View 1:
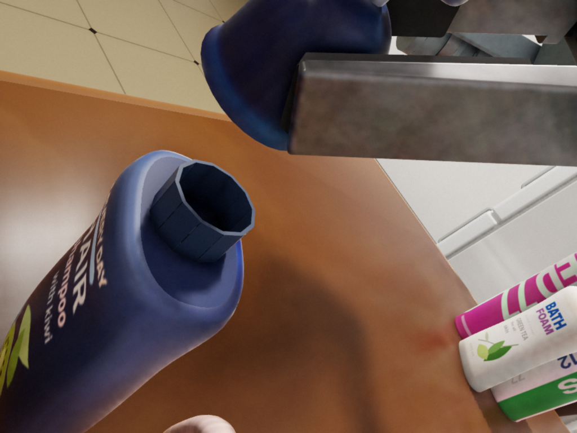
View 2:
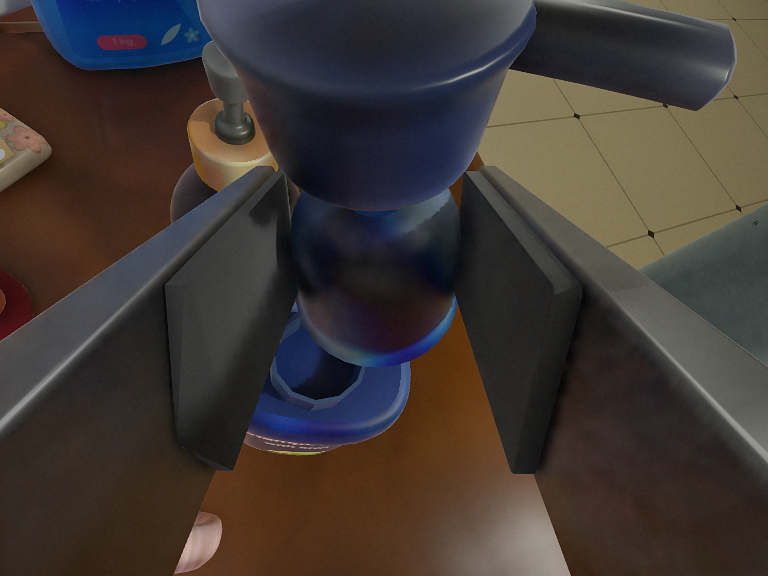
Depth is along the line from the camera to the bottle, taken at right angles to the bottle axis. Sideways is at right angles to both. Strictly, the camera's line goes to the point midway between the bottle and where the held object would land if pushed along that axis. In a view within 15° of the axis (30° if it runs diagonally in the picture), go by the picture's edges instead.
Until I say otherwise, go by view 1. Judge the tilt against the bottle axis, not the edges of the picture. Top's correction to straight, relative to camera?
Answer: 14° away from the camera.
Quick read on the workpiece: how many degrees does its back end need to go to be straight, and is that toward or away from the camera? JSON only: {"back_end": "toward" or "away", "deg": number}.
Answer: {"back_end": "away", "deg": 14}
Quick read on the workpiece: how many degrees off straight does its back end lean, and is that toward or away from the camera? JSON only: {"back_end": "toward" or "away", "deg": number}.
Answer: {"back_end": "toward", "deg": 14}
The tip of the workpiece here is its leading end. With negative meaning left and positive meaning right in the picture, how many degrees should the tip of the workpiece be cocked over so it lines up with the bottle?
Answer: 7°
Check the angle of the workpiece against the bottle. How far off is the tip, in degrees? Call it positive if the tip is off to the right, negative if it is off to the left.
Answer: -7°
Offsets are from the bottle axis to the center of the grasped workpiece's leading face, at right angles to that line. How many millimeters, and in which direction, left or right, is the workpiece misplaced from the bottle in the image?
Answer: 12.0 mm, left
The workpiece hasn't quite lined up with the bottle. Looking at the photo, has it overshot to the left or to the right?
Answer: It has overshot to the left.
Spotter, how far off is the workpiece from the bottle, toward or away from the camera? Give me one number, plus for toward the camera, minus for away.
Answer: -2.5 mm
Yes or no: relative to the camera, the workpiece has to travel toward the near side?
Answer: Yes
